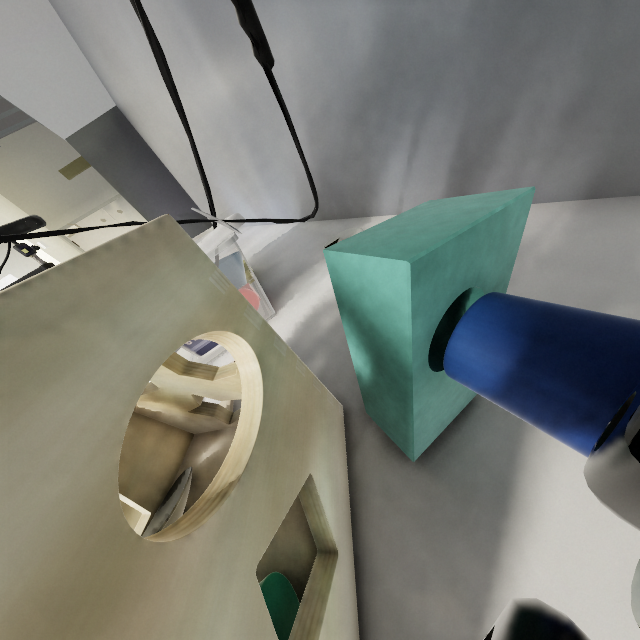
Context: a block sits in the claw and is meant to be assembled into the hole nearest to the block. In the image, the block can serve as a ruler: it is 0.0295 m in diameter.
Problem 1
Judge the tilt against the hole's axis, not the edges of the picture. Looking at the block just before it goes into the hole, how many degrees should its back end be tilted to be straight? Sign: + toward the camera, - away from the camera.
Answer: -2°
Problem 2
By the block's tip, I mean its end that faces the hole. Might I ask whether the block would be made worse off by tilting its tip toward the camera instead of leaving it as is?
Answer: No
